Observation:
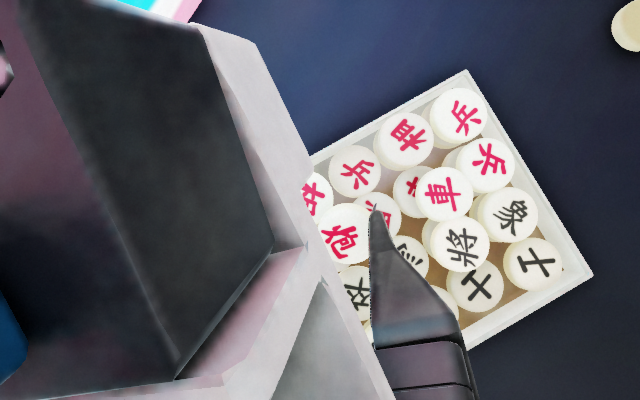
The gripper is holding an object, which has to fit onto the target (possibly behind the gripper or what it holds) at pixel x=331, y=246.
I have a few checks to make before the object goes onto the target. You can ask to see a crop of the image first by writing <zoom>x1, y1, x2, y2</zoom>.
<zoom>260, 130, 420, 290</zoom>
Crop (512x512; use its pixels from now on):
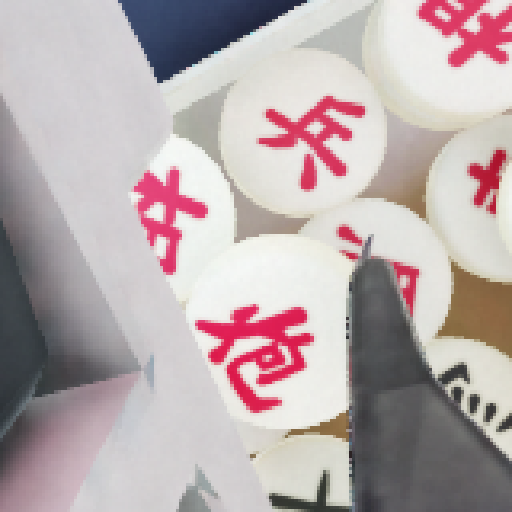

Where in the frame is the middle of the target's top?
x=228, y=372

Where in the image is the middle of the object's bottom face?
x=284, y=318

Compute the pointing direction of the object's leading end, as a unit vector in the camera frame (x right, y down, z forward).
[0.17, -0.35, 0.92]

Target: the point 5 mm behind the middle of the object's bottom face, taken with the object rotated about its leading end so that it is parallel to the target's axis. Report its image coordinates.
x=287, y=318

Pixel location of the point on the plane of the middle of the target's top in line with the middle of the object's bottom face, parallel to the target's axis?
x=275, y=318

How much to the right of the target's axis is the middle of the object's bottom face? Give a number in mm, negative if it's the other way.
7

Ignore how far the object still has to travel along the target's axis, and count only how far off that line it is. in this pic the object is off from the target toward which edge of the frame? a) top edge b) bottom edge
a

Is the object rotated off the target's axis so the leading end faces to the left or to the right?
right

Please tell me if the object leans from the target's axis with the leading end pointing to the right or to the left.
right

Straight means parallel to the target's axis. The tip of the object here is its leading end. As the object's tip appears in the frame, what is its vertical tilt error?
Tip tilted up
